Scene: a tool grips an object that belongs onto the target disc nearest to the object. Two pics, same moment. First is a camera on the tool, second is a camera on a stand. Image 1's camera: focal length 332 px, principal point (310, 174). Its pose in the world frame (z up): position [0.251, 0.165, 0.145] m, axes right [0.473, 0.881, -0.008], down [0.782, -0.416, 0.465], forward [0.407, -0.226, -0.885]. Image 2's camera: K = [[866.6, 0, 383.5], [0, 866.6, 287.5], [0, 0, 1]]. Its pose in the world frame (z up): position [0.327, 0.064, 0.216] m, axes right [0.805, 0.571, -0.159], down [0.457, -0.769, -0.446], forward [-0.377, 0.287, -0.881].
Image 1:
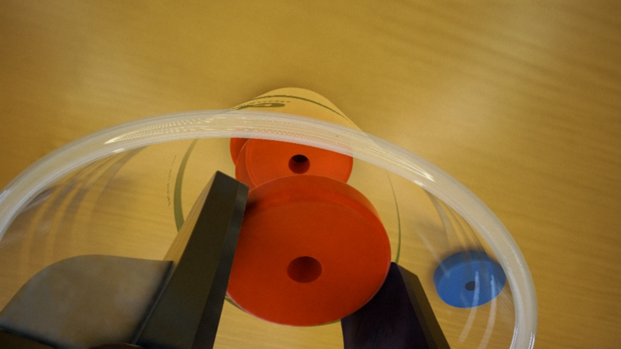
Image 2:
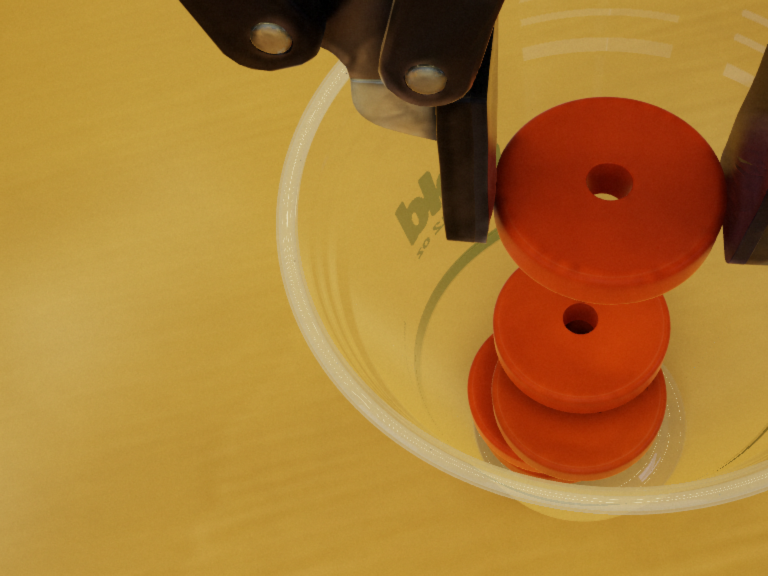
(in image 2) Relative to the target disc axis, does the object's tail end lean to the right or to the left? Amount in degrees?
Right, 3 degrees
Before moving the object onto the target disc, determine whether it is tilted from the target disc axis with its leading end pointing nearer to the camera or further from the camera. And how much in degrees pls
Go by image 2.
Nearer, 2 degrees
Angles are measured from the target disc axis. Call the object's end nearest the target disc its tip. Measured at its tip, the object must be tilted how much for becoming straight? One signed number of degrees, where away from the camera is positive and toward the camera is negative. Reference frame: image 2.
+2°
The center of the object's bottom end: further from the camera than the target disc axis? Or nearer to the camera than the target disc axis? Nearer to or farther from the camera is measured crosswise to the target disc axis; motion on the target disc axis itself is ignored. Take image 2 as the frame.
Further
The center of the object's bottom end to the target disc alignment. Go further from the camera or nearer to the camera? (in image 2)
Nearer
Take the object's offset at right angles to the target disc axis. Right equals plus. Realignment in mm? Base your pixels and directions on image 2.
-2 mm
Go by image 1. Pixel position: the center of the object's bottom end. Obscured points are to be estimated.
(303, 242)
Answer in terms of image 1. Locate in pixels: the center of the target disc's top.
(299, 164)
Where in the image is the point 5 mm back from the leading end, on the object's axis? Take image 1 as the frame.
(303, 256)
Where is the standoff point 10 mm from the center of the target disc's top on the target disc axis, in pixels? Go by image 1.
(298, 178)
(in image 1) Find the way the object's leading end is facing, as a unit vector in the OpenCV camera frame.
[-0.06, -0.47, 0.88]
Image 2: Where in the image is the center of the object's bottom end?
(602, 211)
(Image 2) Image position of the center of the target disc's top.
(580, 318)
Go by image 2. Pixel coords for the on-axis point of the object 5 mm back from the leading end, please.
(606, 195)
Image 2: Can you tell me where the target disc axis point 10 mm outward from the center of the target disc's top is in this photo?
(582, 298)
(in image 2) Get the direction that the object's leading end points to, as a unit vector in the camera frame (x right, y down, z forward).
[0.10, 0.47, 0.87]
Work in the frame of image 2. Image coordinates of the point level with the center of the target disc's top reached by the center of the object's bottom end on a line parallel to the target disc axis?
(590, 313)
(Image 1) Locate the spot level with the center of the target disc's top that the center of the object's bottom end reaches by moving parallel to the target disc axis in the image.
(306, 164)
